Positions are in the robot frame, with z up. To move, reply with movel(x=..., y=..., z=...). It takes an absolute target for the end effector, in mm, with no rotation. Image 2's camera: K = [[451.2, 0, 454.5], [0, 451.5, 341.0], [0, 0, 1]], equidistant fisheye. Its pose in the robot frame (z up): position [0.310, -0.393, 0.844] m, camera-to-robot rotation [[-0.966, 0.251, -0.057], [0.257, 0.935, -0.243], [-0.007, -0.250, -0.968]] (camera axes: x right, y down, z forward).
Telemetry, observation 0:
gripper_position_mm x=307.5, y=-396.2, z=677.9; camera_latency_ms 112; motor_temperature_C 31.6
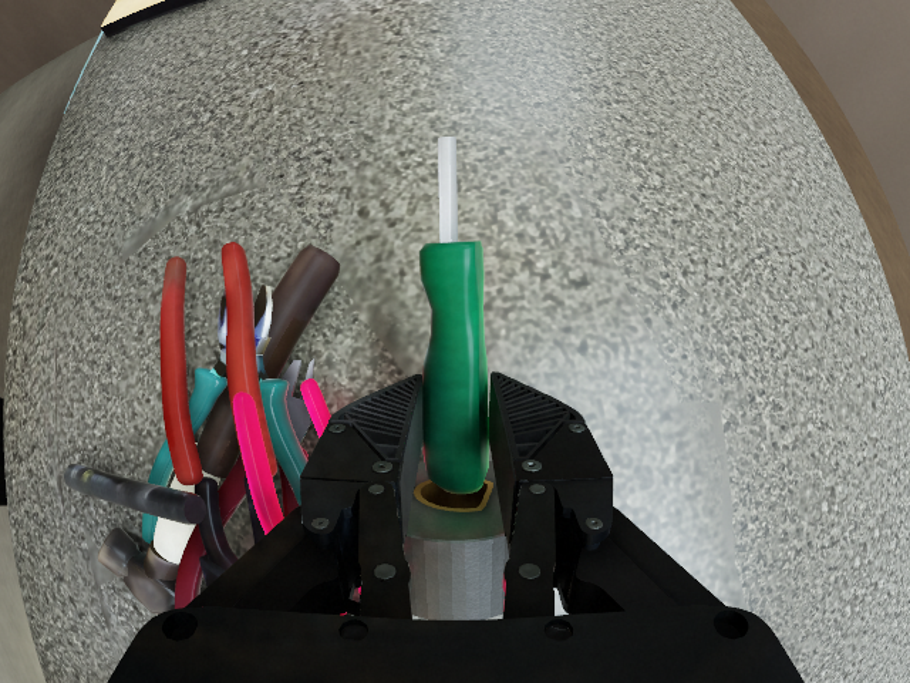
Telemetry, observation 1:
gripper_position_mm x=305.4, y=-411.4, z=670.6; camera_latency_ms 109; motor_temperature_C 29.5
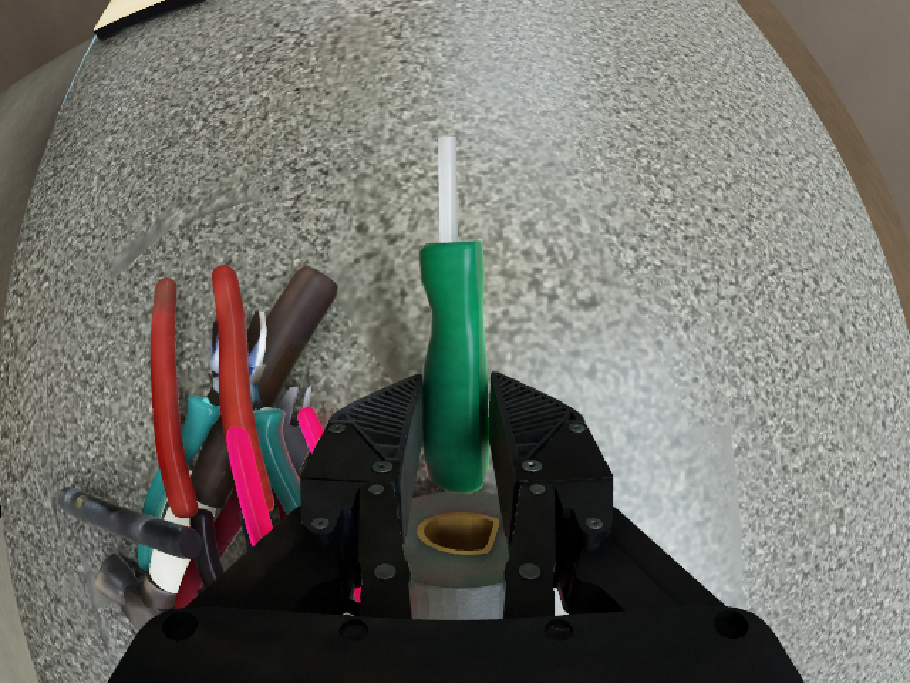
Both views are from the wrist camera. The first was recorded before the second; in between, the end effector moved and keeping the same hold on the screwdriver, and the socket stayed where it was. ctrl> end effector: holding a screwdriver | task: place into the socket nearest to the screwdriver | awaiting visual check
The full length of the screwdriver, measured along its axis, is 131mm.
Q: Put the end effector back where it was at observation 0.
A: movel(x=307.5, y=-396.2, z=677.9)
